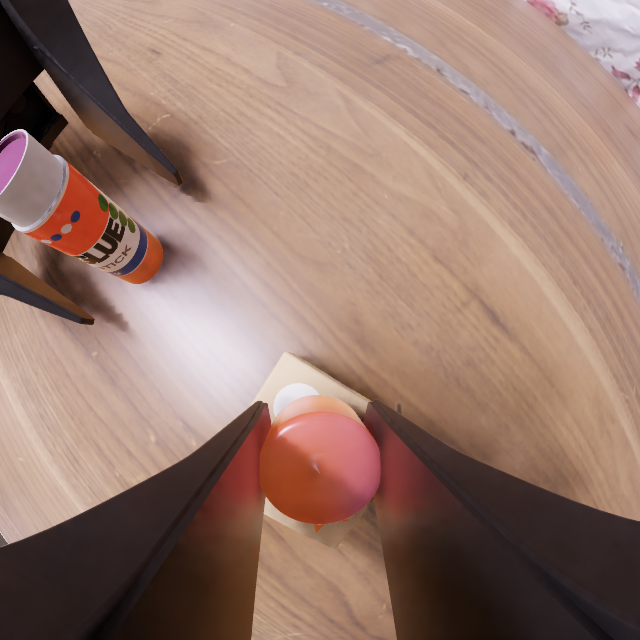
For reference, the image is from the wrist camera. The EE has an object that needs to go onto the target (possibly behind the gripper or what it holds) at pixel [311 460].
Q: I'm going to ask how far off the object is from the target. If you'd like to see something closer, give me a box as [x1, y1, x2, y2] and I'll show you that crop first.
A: [100, 260, 480, 640]
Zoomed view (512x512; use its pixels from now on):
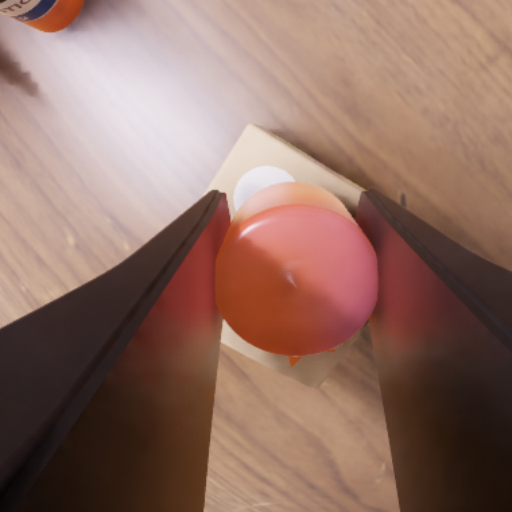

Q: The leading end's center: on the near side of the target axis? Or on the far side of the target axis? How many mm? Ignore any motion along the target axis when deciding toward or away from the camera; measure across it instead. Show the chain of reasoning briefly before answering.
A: Leading end at (292, 244), target at (284, 270)
Gap along the axis ≈ 4.6 mm
Pushed straight on, it lands at (291, 239)
Its miss has a component of 31.1 px to the near side
Scale that way ≈ 4.21 px/mm
Offset = 31.1 / 4.21 = 7.4 mm
So: 7.4 mm to the near side

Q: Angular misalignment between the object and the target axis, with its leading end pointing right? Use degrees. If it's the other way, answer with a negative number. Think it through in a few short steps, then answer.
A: Leading end at (292, 244)
20 mm back along its center line: (296, 276)
If it were straight, that would be at (296, 274)
The difference has a component of 0.2 px left
At about 6.0 px/mm, that's 0.2 / 6.0 = 0.0 mm
Its rear end leans asin(0.0 / 20) = 0° that way
So: 0

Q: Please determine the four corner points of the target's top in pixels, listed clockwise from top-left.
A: (249, 120), (431, 232), (317, 392), (139, 294)

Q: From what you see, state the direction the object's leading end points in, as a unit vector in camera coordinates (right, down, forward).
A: [-0.04, 0.09, 1.00]
